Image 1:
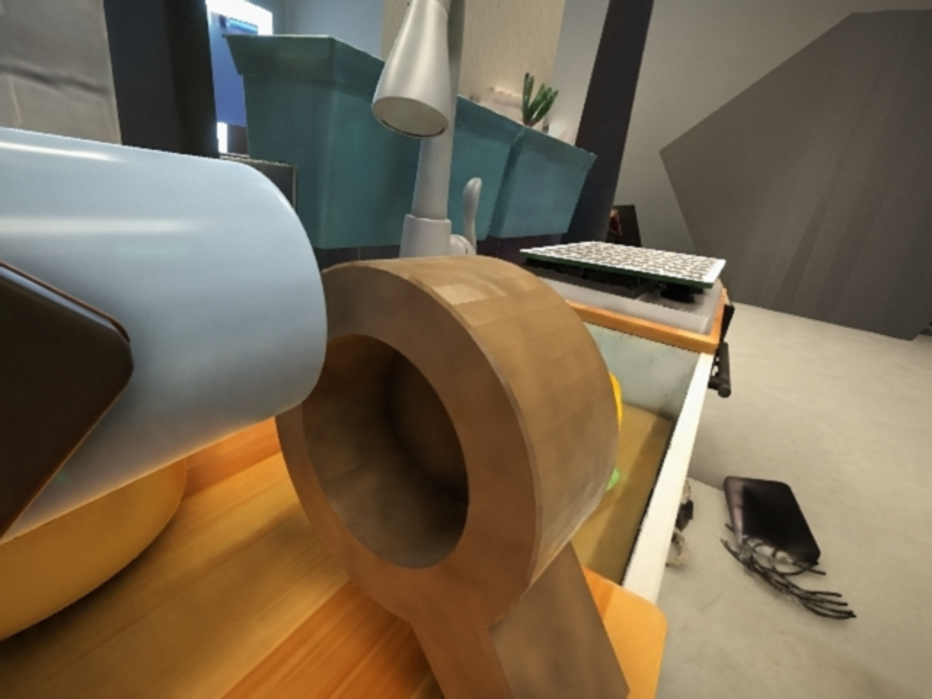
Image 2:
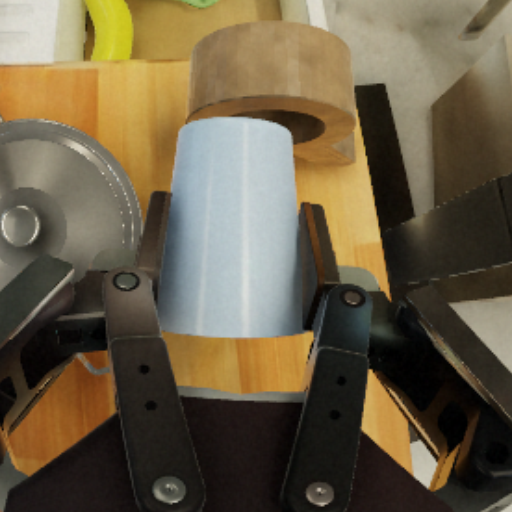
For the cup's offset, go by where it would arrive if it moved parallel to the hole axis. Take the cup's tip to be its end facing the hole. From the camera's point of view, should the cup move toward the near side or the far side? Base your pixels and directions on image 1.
Toward the near side.
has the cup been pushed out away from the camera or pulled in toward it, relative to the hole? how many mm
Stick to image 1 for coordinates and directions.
pushed out away from the camera, 0.8 mm
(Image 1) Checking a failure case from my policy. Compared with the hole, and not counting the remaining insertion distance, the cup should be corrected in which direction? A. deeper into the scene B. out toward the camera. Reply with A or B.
B
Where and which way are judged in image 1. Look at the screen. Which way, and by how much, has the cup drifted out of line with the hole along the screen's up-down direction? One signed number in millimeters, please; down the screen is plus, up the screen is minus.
-31.3 mm
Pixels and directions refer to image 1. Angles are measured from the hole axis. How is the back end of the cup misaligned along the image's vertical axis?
Tilted down
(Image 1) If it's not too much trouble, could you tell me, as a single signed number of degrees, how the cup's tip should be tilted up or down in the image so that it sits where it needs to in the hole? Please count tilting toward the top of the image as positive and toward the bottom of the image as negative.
-2.4°
